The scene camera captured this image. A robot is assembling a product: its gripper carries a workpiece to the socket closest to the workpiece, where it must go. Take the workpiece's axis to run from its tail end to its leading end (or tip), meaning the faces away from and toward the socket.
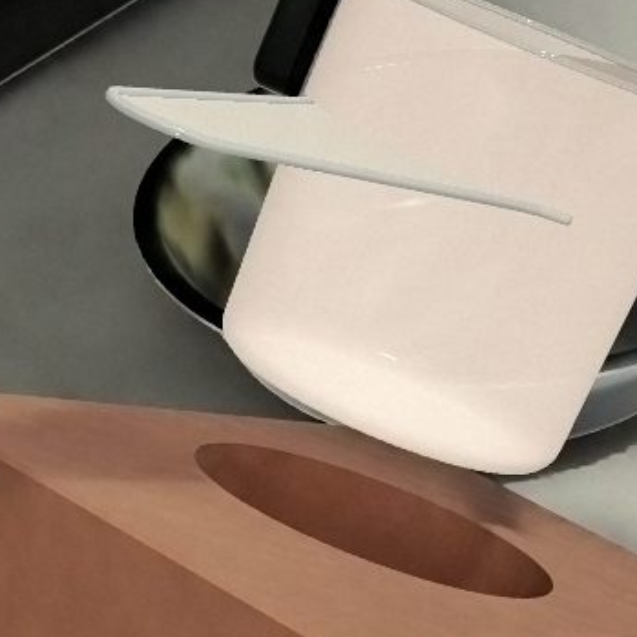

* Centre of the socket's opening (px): (373, 517)
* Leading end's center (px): (381, 403)
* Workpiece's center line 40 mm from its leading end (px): (511, 99)
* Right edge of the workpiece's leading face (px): (544, 472)
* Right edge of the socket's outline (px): (553, 586)
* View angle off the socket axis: 78°
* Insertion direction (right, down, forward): [-0.33, 0.92, 0.21]
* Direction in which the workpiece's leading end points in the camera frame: [-0.37, 0.90, 0.25]
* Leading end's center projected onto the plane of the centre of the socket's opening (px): (343, 503)
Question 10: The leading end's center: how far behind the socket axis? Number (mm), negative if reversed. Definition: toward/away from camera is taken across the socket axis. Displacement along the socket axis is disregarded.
1
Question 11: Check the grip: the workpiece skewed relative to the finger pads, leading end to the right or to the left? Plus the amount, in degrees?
Right, 1°
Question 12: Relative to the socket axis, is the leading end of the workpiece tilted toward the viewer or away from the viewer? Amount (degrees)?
Away, 2°
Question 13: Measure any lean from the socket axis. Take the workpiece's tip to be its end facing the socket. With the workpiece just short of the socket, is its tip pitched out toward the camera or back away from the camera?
Back away from the camera
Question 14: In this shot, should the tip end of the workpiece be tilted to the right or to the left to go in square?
It should be tilted to the right.
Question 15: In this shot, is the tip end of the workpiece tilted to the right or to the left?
It's tilted to the left.
